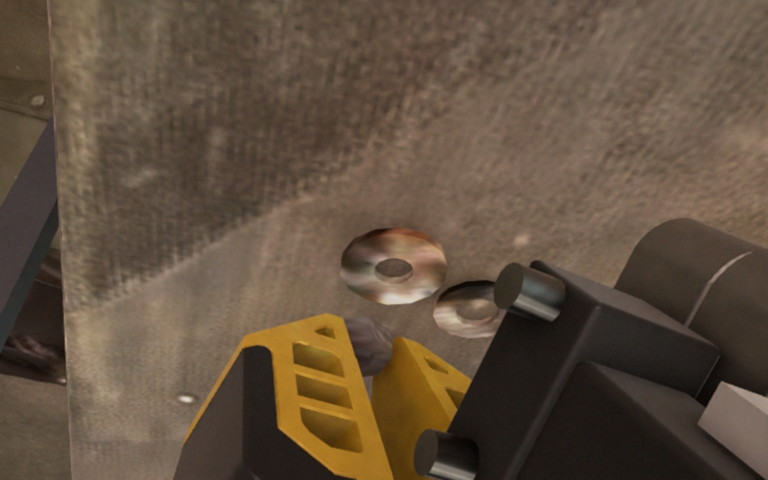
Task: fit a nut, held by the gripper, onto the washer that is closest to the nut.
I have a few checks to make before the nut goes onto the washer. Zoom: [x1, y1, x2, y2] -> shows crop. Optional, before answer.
[190, 90, 490, 390]
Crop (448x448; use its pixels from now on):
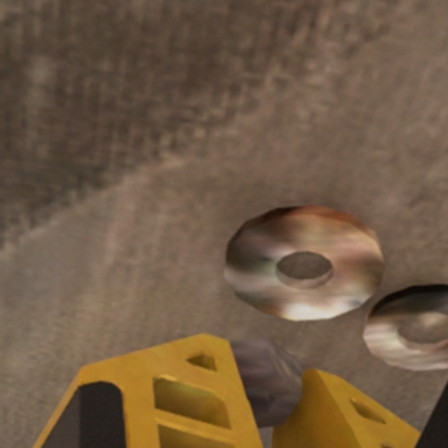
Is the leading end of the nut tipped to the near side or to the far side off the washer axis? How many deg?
Far side, 4.8°
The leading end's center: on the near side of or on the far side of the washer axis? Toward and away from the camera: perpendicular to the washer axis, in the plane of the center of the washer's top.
Far side
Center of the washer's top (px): (304, 270)
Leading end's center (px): (249, 369)
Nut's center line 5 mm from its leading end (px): (249, 393)
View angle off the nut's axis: 51.0°
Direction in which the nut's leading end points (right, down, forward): [-0.05, -0.68, 0.74]
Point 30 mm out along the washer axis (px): (306, 412)
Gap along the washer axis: 21 mm
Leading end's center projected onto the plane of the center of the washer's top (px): (252, 274)
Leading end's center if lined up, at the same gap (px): (305, 366)
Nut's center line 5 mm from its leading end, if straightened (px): (248, 394)
